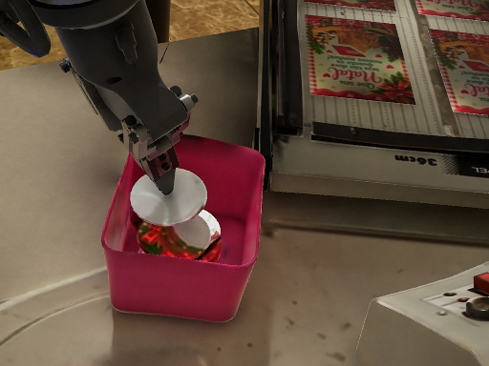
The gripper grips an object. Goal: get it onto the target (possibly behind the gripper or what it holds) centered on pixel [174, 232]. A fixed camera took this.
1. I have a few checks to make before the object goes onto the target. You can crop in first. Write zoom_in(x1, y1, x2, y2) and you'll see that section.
zoom_in(110, 140, 270, 300)
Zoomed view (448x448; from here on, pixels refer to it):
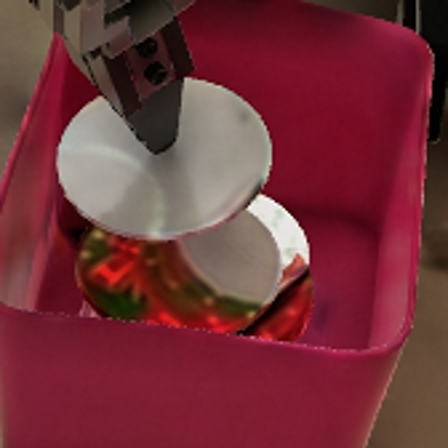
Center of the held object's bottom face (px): (164, 159)
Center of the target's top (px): (179, 259)
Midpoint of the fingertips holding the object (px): (168, 155)
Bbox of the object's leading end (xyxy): [57, 83, 271, 241]
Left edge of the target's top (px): (74, 253)
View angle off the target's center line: 45 degrees
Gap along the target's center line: 30.0 mm
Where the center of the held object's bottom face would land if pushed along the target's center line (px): (160, 245)

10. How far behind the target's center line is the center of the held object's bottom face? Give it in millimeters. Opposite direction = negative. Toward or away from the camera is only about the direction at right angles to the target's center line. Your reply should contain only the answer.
4.7

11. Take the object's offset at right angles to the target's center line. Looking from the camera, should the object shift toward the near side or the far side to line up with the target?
Near side

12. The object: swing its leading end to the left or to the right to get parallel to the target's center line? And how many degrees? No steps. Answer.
Left, 5 degrees

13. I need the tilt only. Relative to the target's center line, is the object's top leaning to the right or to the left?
Left

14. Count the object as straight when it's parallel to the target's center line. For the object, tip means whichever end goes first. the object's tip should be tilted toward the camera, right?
yes

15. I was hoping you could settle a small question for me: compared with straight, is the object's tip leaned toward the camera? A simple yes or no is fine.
No

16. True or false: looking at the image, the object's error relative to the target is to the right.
False

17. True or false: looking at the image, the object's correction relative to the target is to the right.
True
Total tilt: 8 degrees
